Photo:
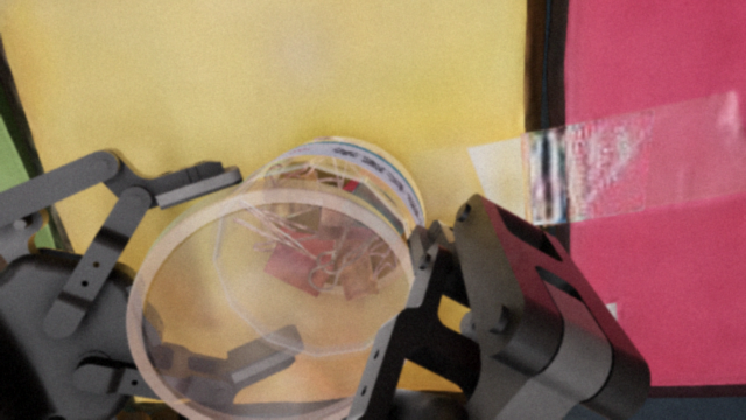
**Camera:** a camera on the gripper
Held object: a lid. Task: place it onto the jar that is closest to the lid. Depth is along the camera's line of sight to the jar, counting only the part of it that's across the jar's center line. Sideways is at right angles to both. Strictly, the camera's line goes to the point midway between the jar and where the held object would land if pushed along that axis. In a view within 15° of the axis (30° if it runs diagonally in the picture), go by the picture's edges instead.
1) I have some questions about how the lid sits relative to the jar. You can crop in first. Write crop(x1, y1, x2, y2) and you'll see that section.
crop(80, 0, 500, 420)
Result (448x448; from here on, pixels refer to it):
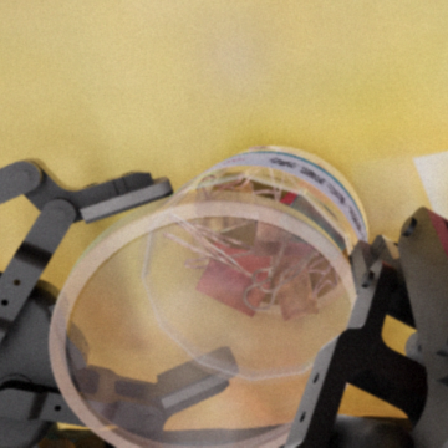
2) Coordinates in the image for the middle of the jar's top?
[248, 284]
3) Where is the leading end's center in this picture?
[217, 331]
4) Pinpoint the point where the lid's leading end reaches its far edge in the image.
[157, 441]
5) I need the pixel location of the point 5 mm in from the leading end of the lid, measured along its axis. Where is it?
[218, 339]
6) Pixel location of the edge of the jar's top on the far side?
[200, 363]
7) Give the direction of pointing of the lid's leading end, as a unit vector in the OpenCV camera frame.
[-0.21, -0.36, 0.91]
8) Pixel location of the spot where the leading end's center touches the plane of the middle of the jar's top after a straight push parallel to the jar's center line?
[245, 284]
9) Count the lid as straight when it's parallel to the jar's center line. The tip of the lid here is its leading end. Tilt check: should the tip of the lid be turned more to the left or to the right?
right
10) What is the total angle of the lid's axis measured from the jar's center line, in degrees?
20
